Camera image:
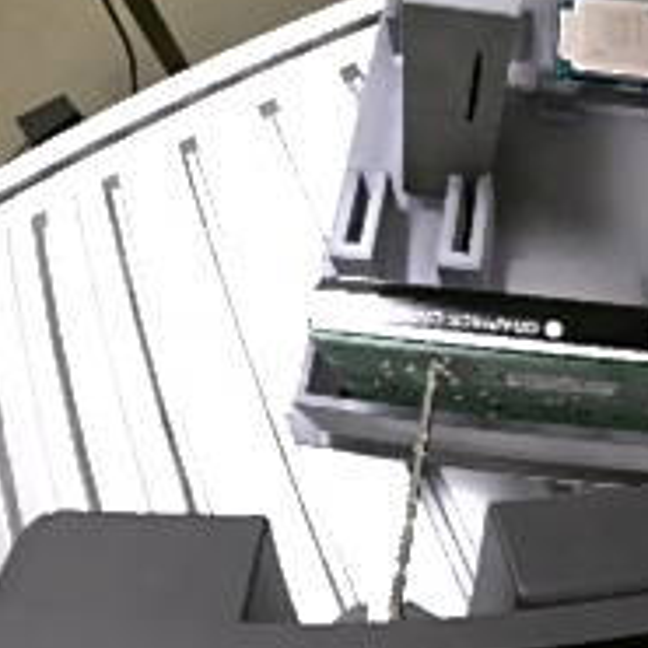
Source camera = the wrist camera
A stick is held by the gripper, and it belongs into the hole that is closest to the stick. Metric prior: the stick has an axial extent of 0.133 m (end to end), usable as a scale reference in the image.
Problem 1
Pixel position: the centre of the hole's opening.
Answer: (472, 89)
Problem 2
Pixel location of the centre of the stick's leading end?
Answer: (431, 383)
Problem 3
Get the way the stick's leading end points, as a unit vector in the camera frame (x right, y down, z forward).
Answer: [0.17, -0.87, 0.46]
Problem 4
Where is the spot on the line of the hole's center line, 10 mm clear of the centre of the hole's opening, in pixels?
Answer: (469, 116)
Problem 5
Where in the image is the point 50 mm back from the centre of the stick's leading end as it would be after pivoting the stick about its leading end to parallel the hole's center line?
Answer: (399, 583)
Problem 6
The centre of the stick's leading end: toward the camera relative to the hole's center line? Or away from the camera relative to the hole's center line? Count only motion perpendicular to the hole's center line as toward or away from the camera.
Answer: Away
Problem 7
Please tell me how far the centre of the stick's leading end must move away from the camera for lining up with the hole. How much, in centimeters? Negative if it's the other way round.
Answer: -0.79
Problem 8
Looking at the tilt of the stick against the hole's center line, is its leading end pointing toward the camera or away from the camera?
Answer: Away
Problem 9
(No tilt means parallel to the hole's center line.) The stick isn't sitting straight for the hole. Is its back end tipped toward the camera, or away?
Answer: Toward
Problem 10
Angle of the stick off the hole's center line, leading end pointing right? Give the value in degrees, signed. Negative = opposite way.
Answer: -0.1
